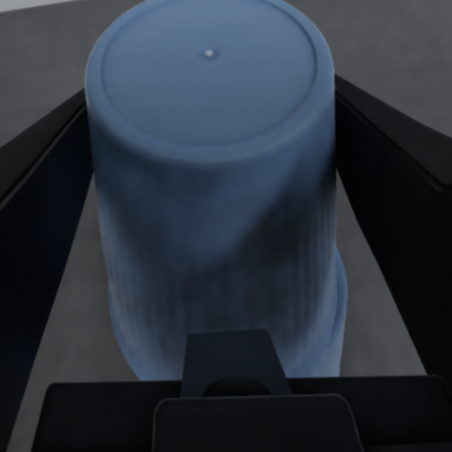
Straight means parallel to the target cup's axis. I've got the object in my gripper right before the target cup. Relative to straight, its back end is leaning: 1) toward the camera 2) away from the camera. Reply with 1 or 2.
2
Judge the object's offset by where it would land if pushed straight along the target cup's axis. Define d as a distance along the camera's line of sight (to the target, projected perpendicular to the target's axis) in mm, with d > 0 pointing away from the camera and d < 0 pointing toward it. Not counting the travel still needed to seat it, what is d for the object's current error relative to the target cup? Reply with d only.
-4
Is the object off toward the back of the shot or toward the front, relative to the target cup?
Toward the front
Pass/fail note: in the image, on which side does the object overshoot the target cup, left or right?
Left
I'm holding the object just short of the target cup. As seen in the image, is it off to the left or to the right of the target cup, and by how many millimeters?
To the left, 20 mm
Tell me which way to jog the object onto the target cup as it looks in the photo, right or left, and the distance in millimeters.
Right, 20 millimeters
